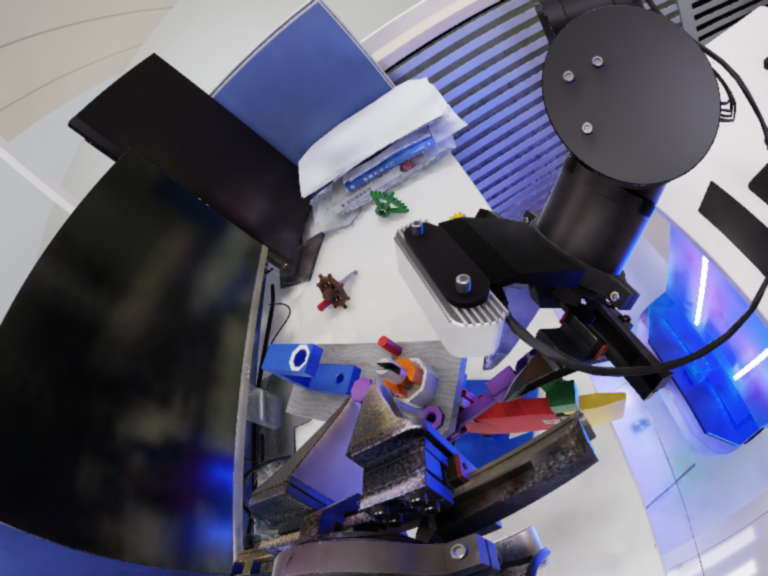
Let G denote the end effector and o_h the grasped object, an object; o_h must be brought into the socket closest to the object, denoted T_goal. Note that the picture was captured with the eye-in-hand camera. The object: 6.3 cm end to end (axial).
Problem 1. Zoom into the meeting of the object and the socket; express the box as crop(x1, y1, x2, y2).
crop(360, 360, 460, 460)
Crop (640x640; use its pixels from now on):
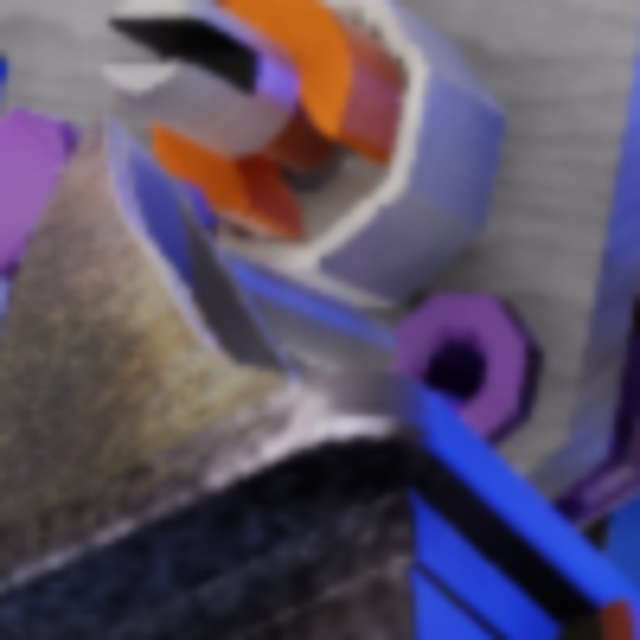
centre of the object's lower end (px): x=382, y=354
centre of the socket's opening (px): x=450, y=370
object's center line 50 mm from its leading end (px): x=98, y=230
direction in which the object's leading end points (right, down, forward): [0.57, 0.49, 0.66]
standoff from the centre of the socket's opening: 15.9 mm
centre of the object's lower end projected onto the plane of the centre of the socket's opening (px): x=455, y=386
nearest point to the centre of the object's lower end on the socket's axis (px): x=376, y=337
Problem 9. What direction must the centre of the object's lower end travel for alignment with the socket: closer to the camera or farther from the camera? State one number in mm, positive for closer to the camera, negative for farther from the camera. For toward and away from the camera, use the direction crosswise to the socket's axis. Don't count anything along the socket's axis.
-1.5
